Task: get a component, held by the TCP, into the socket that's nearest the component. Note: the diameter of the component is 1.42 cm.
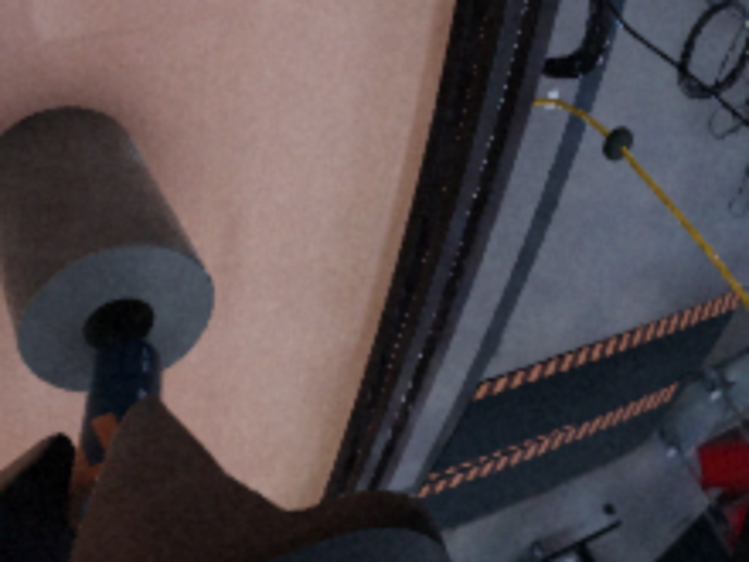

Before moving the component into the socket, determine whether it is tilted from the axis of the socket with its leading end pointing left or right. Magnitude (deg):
12° right

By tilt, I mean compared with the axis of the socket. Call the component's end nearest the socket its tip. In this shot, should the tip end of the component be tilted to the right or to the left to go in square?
It should be tilted to the left.

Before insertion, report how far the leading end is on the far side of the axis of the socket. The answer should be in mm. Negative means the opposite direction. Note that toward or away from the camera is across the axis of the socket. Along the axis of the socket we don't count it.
+7.9
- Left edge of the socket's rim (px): (84, 339)

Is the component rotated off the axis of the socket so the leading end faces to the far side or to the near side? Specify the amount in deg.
27° to the far side
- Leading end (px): (127, 366)
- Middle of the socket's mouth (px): (119, 325)
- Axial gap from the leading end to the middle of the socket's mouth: 4.2 mm
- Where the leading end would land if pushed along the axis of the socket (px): (121, 351)
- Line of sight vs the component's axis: 27°
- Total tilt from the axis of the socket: 29°
